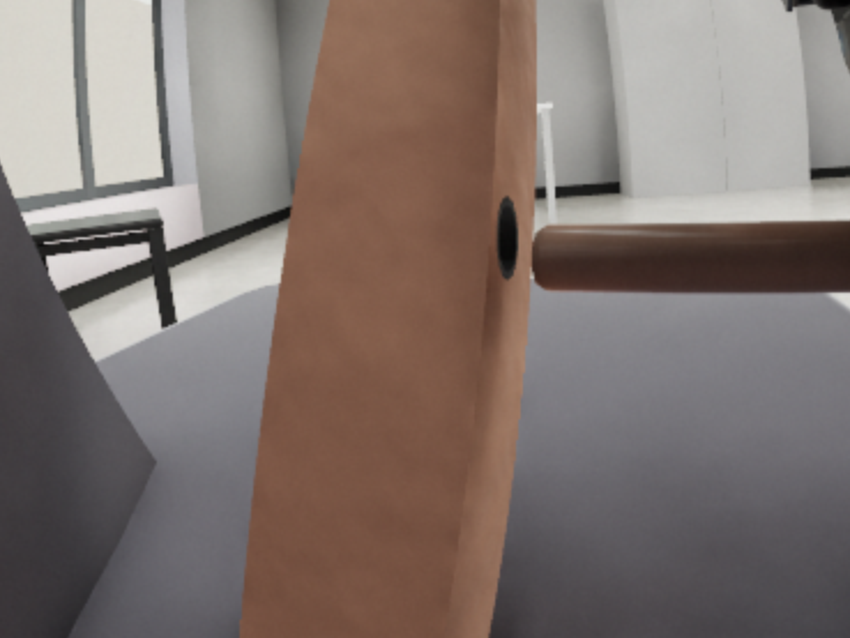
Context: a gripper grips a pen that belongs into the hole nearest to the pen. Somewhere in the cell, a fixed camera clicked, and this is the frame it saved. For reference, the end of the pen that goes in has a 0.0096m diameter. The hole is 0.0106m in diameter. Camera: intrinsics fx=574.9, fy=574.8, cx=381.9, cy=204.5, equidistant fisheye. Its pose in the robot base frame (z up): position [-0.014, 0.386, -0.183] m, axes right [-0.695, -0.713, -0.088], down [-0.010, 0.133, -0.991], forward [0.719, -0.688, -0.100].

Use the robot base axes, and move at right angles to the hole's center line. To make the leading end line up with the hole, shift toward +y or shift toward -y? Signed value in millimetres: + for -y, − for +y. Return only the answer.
+4.3

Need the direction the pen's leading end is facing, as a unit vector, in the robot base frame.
[0.96, 0.27, 0.01]

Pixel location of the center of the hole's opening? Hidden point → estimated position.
[508, 238]

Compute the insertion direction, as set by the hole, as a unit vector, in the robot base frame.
[0.95, 0.31, 0.00]

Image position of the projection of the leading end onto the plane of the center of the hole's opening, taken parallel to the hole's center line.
[500, 257]

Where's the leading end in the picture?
[538, 257]

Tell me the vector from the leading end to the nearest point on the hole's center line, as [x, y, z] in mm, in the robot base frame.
[1.4, -4.3, 2.1]

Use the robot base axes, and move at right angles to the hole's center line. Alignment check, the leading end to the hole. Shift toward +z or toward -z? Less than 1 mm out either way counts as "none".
+z

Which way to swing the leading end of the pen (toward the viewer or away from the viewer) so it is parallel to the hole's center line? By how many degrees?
3 degrees toward

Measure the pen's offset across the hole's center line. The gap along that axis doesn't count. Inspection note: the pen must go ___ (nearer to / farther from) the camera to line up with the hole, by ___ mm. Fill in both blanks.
Farther from, 4.0 mm

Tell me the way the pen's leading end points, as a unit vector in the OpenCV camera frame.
[-0.86, 0.02, 0.51]

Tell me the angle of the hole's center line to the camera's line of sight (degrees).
75

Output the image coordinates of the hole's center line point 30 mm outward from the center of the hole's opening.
[705, 234]

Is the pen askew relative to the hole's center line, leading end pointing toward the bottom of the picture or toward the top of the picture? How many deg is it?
1 degree up

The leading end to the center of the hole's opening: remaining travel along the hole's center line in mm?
5.7 mm

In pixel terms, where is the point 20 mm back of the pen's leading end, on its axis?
[677, 258]

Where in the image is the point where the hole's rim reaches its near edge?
[498, 237]
